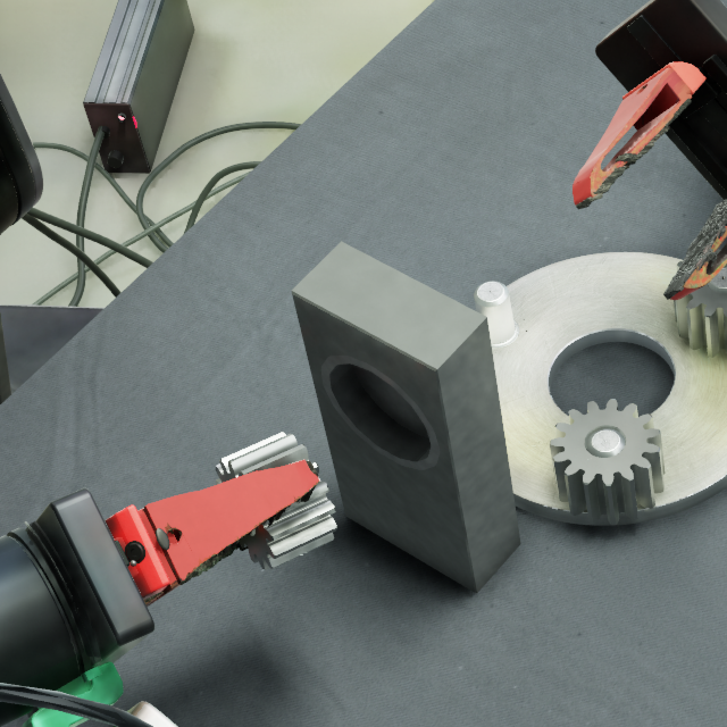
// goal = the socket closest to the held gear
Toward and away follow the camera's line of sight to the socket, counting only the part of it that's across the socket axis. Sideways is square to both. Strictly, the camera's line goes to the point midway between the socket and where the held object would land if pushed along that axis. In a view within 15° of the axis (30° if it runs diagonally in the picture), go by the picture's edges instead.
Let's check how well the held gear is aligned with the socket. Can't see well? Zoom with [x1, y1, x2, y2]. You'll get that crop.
[210, 260, 500, 550]
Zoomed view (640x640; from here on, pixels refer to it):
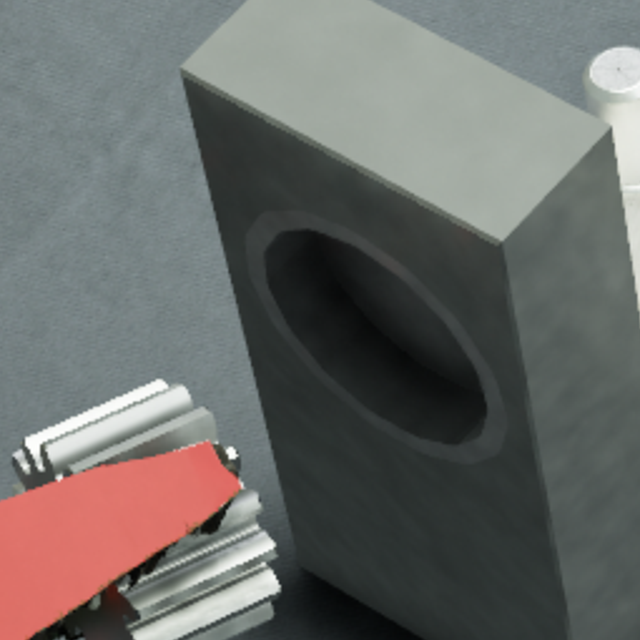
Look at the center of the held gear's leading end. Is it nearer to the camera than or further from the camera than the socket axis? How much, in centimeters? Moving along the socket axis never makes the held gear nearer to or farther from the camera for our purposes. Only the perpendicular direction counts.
0.04 cm further
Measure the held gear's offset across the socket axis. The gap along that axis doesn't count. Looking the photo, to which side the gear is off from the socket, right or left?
Left
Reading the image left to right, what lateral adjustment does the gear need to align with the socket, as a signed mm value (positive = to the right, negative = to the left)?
+0.7 mm
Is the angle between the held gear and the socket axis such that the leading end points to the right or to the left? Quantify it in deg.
20.6° right
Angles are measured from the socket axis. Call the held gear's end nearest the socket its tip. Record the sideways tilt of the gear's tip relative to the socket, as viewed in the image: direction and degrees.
Right, 20.6°
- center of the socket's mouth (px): [374, 337]
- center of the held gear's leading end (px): [213, 500]
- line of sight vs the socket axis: 65.2°
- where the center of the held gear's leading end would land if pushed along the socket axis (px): [370, 335]
